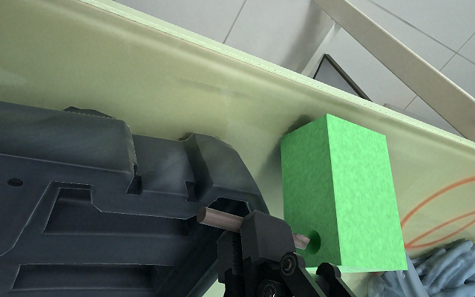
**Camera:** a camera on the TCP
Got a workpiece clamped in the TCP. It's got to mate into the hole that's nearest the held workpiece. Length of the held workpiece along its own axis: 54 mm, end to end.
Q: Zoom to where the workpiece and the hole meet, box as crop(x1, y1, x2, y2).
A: crop(270, 197, 370, 297)
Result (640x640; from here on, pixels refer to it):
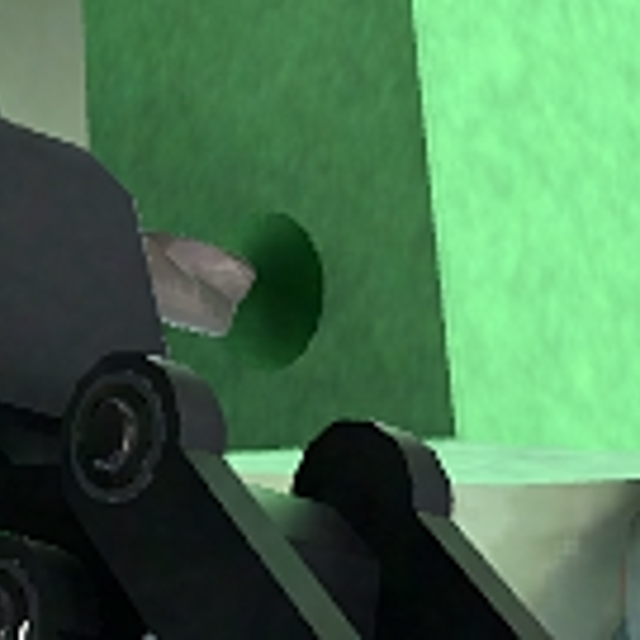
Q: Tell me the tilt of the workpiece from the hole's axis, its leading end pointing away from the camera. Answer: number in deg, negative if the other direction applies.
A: 4.2
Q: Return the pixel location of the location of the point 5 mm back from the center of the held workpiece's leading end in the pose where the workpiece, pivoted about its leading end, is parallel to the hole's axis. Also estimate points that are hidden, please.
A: (184, 289)
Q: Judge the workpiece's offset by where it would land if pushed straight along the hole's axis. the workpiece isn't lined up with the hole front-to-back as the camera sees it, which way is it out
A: forward, toward the camera
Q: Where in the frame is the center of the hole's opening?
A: (266, 290)
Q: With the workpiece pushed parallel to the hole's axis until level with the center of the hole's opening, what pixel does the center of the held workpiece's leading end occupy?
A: (296, 301)
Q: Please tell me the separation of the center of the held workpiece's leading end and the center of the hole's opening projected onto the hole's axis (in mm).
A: 5.1
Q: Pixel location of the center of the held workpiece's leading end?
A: (240, 295)
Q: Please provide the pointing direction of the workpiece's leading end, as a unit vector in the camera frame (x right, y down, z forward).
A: [0.77, 0.33, 0.55]
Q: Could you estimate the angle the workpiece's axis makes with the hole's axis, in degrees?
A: 7.3
